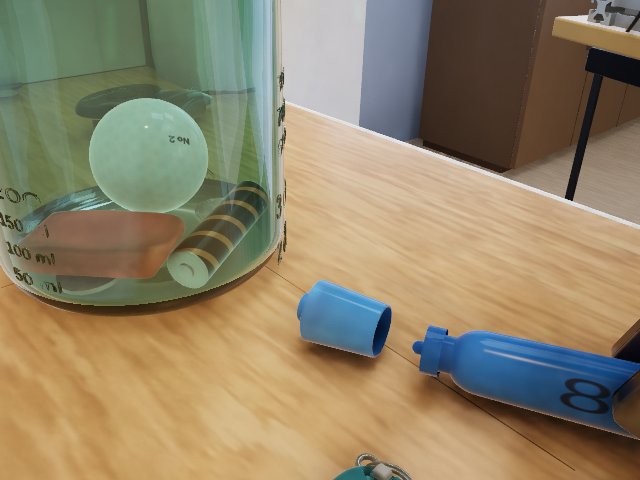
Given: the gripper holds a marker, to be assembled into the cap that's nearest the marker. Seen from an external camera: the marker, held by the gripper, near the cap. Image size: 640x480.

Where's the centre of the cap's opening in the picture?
[382, 331]
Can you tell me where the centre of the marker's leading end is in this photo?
[412, 345]
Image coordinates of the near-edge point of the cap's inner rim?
[375, 329]
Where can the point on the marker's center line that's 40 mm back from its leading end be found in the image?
[569, 384]
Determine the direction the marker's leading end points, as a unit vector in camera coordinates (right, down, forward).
[-0.93, -0.18, 0.31]
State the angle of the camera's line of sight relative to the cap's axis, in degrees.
75 degrees
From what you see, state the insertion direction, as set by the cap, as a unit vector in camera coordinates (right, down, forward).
[-0.89, -0.24, 0.39]
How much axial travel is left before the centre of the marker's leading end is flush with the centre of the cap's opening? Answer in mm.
9.5 mm
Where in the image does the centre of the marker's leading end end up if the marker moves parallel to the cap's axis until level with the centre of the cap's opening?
[379, 335]
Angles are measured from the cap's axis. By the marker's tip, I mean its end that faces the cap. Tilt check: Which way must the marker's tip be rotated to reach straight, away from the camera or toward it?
The tip must be rotated 4° away from the camera.
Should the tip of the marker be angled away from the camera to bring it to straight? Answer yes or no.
yes
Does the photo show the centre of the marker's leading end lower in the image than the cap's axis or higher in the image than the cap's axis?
Lower
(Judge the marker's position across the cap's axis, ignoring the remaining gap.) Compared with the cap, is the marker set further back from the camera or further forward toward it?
Further forward
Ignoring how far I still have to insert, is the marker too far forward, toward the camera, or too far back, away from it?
It's too far forward.
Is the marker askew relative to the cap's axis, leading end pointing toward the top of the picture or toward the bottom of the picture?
Down
